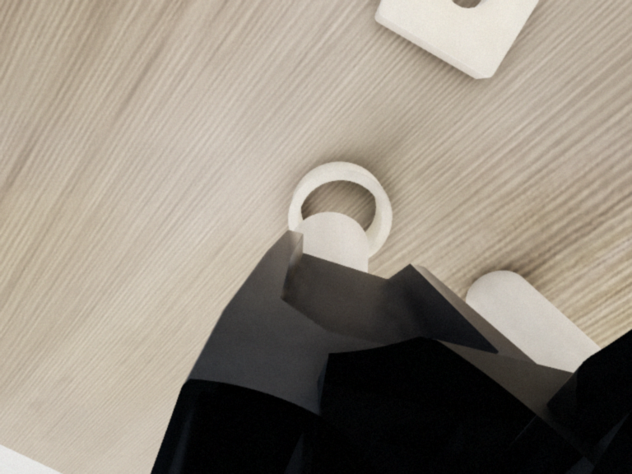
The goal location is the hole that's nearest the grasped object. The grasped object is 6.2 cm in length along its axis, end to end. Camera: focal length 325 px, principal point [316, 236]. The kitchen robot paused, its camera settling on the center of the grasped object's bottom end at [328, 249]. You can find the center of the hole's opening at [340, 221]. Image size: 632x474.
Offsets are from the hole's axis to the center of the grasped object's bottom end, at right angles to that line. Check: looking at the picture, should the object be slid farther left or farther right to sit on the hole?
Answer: Farther right
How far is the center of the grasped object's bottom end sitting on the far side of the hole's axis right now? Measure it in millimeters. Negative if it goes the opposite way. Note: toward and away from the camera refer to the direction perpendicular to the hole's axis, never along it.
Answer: -3.0
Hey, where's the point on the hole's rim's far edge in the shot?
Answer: [343, 258]
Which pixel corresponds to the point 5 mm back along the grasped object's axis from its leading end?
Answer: [329, 256]
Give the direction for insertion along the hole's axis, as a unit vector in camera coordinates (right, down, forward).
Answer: [0.02, -0.40, 0.92]
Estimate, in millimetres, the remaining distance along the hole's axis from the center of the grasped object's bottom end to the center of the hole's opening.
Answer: 30.4 mm
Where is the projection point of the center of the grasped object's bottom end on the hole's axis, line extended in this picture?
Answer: [345, 256]
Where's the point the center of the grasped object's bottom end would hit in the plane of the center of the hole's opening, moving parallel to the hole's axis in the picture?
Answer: [327, 215]
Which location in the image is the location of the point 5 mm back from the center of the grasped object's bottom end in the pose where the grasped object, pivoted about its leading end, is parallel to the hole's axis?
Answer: [328, 256]
